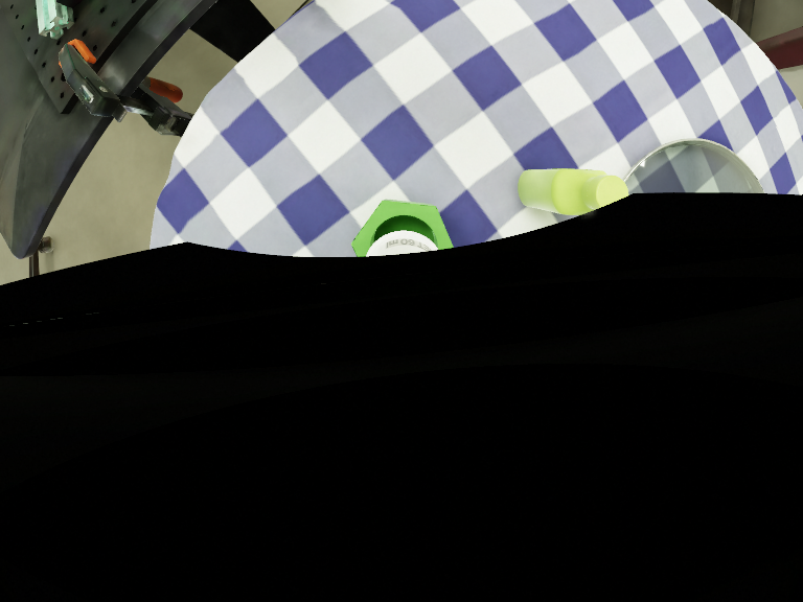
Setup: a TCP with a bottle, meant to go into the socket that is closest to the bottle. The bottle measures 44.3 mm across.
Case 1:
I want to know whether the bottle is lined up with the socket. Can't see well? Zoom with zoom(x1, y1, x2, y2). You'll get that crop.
zoom(320, 170, 480, 330)
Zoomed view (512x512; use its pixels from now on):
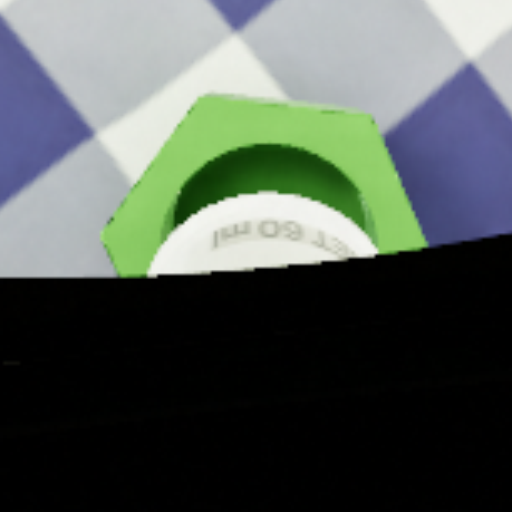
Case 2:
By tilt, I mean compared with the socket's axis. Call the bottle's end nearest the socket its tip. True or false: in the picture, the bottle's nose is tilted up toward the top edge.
True
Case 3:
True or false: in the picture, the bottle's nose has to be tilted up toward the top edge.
False
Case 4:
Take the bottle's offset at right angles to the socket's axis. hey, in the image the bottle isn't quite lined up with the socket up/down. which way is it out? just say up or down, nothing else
down
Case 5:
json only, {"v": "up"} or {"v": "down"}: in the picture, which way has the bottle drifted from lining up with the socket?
{"v": "down"}
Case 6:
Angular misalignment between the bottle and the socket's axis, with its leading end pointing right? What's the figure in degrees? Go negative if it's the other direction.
-1
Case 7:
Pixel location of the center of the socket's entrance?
(268, 253)
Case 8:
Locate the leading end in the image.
(267, 311)
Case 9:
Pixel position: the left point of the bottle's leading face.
(142, 312)
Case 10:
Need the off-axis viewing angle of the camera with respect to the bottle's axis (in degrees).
25 degrees
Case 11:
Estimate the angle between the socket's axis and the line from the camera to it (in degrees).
8 degrees
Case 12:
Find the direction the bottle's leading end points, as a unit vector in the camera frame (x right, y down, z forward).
[-0.01, -0.49, 0.87]
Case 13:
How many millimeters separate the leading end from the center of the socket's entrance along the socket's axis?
Hard to tell when looking along the axis: roughly 28 to 55 mm. A look from the side would help.
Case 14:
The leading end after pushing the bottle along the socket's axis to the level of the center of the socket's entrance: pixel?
(267, 276)
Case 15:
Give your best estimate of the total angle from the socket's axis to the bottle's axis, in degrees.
14 degrees
